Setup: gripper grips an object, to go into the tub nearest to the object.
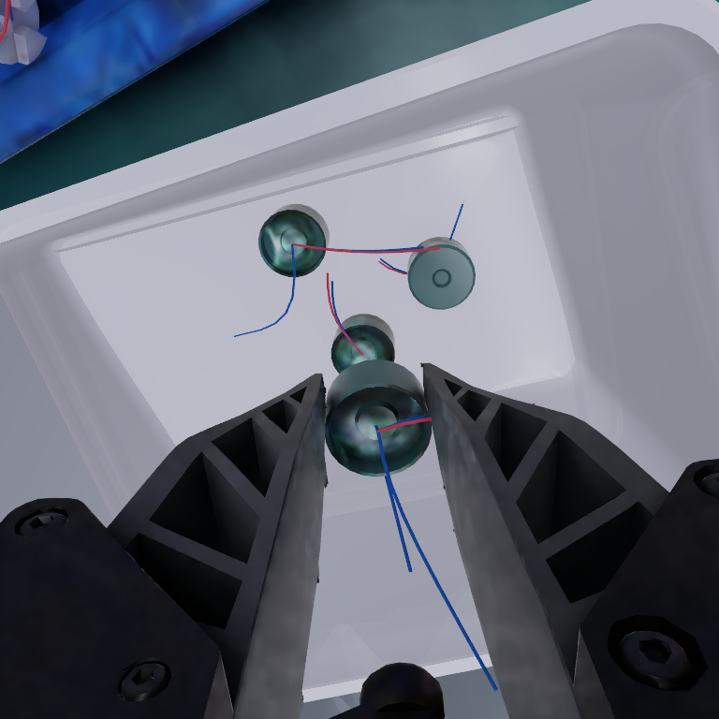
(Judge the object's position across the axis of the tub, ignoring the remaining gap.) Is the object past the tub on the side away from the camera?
No
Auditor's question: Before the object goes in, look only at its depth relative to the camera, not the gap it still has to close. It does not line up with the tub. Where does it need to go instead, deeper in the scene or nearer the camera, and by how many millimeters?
Deeper in the scene, 12.5 mm
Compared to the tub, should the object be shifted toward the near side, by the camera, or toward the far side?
Toward the far side, 12.5 mm.
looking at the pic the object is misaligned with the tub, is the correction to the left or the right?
to the left
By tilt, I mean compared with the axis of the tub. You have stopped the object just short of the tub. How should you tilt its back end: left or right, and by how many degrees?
Left, 4°
